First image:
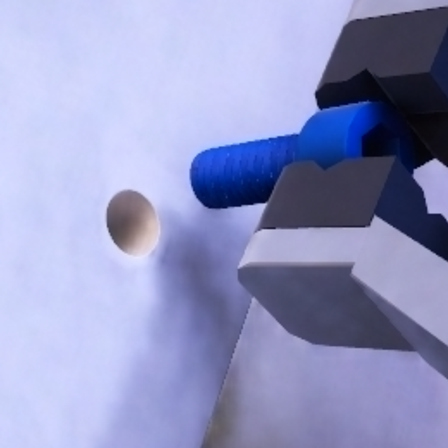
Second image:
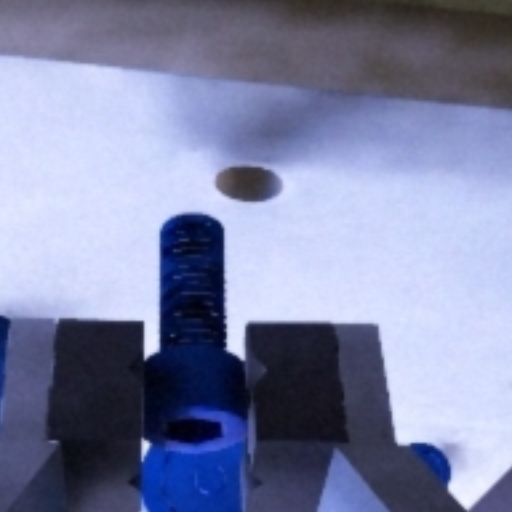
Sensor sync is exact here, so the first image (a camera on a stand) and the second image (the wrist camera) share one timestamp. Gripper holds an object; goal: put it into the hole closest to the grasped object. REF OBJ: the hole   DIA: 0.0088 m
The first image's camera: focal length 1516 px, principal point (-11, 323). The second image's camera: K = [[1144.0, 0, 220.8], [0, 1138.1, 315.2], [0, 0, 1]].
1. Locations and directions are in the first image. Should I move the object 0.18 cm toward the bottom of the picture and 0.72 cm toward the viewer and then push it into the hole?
Not yet. Tilt the object's rear end 9° toward the top of the picture, pivoting on its leading end. Then make that move, and slide it straight in.
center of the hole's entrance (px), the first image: (133, 223)
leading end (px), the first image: (211, 179)
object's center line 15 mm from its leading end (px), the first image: (298, 166)
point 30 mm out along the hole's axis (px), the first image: (293, 164)
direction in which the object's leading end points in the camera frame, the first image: [-0.59, 0.03, 0.81]
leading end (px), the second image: (191, 229)
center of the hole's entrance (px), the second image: (249, 184)
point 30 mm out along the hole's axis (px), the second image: (229, 398)
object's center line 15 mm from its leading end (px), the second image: (192, 332)
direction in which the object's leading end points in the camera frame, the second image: [-0.02, -0.86, 0.52]
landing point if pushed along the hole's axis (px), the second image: (199, 166)
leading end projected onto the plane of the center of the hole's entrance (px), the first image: (166, 196)

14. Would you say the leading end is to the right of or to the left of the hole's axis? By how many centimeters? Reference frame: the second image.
0.67 cm left

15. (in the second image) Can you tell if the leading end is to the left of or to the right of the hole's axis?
left
